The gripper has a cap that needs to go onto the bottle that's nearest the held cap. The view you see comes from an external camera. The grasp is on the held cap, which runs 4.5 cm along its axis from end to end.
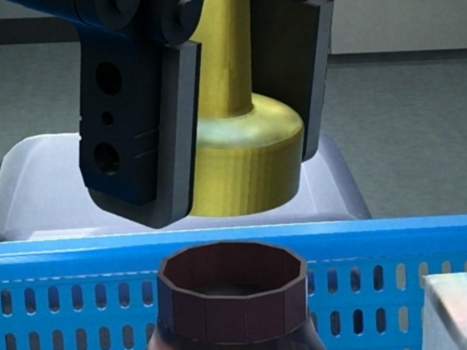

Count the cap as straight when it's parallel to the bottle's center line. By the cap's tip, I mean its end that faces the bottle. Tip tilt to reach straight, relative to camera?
2.0° toward the camera.
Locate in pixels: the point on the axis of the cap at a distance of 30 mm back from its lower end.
(212, 44)
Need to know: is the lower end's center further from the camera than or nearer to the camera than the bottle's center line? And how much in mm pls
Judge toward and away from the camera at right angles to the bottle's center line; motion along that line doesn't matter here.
nearer, 8.0 mm
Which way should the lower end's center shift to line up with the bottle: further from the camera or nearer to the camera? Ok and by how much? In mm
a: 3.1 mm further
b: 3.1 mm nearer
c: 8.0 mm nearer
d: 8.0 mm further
d
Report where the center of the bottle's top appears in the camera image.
(232, 267)
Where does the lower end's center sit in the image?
(205, 181)
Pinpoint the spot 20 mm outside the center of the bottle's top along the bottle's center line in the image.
(230, 184)
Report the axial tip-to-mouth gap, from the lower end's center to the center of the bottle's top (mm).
23.7 mm
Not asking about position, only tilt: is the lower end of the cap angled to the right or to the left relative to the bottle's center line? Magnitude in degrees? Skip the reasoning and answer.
left, 4.7 degrees
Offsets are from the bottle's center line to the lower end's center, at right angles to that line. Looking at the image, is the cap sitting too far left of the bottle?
Yes
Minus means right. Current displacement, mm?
5.4 mm
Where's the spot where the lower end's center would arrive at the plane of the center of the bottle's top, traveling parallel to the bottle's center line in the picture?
(208, 282)
